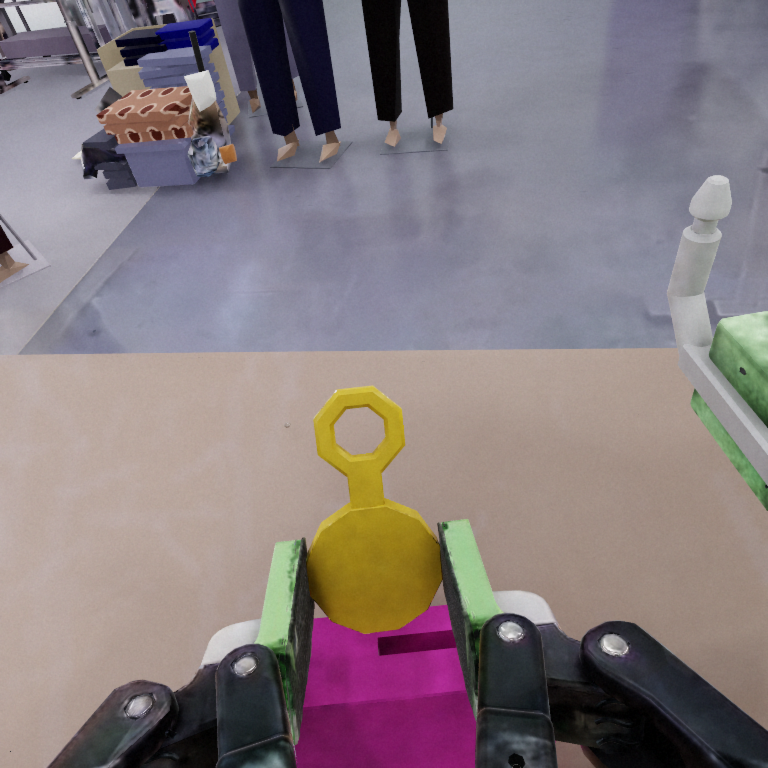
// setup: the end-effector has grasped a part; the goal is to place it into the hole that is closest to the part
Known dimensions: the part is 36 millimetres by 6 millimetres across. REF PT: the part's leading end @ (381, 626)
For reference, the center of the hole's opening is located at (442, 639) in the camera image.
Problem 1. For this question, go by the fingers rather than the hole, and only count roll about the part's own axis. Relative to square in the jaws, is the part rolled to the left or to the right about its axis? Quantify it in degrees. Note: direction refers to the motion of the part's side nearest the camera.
right, 1°
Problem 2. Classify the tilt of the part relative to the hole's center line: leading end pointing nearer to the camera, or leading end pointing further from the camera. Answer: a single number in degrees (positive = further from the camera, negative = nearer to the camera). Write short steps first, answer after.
If it were straight, the part would be seen about 47° from end-on
It's seen about 57° from end-on
Its rear end leans 57 - 47 = 10° further from the camera, so its leading end points nearer to the camera
Answer: -10
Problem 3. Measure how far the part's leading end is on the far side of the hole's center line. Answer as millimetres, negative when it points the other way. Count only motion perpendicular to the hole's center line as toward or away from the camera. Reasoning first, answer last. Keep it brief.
Leading end at (381, 626), hole at (442, 639)
Gap along the axis ≈ 7.9 mm
Pushed straight in, it lands at (383, 648)
Its miss has a component of 3.8 px nearer to the camera
Scale that way ≈ 2.73 px/mm
Offset = 3.8 / 2.73 = 1.4 mm
Answer: -1.4
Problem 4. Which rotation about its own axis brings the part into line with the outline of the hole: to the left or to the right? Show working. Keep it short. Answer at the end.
Across its leading end, its midline runs from (354, 629) to (407, 622)
Matched to the hole, that would run from (354, 629) to (407, 623)
So it's rolled about 2° to the right
Answer: left
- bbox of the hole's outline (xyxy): [377, 624, 509, 655]
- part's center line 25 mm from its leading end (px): (371, 542)
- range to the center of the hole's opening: 17.9 cm
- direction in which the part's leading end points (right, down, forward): [0.10, 0.98, 0.17]
